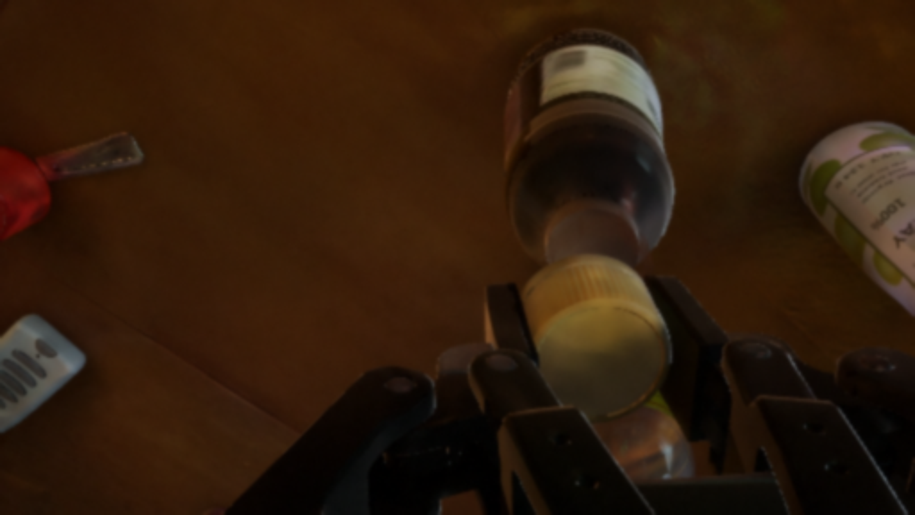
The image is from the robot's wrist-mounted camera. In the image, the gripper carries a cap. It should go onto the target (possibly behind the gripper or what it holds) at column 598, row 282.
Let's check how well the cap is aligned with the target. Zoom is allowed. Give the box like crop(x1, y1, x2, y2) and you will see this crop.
crop(420, 190, 700, 470)
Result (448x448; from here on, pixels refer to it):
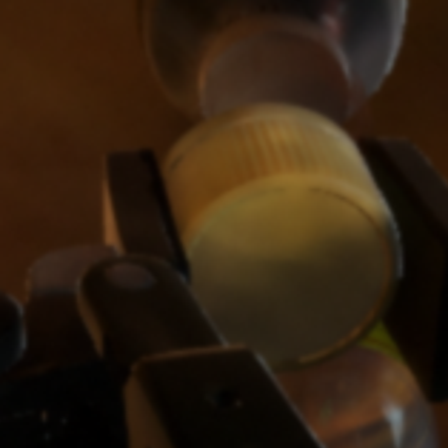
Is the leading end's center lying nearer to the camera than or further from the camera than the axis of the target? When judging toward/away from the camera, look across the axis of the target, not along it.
further
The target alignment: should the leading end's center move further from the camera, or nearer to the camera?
nearer
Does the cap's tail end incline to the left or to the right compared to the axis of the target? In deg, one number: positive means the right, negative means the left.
9
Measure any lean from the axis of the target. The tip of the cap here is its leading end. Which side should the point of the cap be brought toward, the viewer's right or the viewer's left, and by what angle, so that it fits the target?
The viewer's right, 9°
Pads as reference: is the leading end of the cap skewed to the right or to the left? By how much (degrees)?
right, 1 degree
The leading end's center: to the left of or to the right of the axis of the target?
left
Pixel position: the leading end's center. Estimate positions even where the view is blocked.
x=258, y=204
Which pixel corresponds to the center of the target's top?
x=285, y=147
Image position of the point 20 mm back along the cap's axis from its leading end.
x=285, y=281
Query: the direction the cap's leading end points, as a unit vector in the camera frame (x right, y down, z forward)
[-0.02, -0.44, 0.90]
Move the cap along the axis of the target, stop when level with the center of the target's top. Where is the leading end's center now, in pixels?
x=255, y=158
